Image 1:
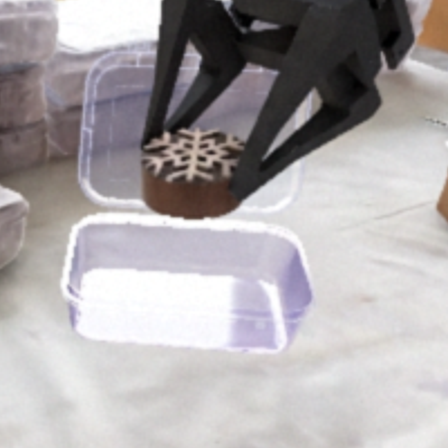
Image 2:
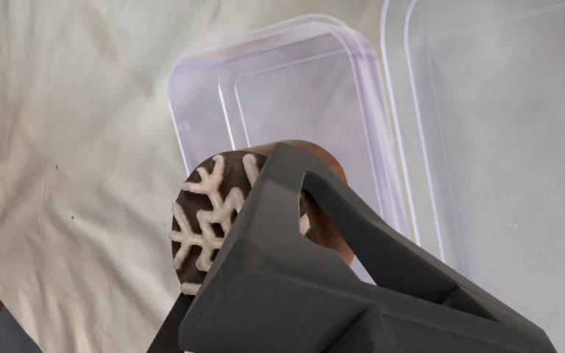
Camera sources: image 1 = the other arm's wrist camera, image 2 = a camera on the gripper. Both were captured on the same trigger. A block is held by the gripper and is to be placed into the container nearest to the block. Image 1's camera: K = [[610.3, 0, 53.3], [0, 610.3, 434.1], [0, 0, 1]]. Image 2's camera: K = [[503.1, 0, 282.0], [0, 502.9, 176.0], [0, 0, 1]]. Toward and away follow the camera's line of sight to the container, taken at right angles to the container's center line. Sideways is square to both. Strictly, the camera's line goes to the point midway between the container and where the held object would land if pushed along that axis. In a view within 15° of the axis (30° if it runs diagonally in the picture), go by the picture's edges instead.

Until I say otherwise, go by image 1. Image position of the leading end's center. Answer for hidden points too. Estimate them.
(191, 194)
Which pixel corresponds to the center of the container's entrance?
(187, 258)
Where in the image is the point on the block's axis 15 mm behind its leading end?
(192, 168)
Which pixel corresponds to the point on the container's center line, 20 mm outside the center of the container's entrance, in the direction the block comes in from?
(193, 226)
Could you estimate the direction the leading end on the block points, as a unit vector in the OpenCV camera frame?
[0.14, 0.64, 0.76]
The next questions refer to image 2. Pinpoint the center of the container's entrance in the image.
(277, 205)
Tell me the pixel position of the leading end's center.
(286, 223)
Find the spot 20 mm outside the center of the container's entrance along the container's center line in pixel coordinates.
(250, 223)
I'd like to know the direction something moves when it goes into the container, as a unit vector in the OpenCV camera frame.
[0.50, -0.28, 0.82]
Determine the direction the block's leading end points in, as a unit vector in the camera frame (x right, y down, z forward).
[0.57, -0.15, 0.81]
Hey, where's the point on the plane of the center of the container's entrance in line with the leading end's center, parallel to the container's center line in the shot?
(322, 198)
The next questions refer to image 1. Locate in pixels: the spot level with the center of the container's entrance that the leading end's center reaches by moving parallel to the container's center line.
(183, 238)
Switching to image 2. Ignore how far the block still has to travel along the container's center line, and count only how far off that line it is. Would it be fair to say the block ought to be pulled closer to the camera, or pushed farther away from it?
pushed
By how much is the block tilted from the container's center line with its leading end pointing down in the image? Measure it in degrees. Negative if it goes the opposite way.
8
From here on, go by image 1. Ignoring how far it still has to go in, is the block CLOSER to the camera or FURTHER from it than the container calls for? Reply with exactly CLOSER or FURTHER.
FURTHER
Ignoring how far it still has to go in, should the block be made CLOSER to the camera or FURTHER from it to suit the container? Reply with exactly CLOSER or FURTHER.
CLOSER
